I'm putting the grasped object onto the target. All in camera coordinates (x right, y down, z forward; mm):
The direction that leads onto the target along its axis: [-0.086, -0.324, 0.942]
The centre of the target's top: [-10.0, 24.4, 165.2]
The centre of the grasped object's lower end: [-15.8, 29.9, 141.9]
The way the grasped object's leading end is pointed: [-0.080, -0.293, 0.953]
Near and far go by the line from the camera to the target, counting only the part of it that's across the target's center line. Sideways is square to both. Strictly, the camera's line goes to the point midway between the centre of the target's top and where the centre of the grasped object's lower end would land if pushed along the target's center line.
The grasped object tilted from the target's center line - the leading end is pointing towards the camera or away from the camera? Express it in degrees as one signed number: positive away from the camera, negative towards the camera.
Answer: 2
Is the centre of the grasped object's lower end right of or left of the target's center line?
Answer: left
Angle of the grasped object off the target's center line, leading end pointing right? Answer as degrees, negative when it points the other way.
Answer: 0
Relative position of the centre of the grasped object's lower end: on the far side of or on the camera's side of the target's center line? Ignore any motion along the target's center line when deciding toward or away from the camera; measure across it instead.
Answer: camera's side
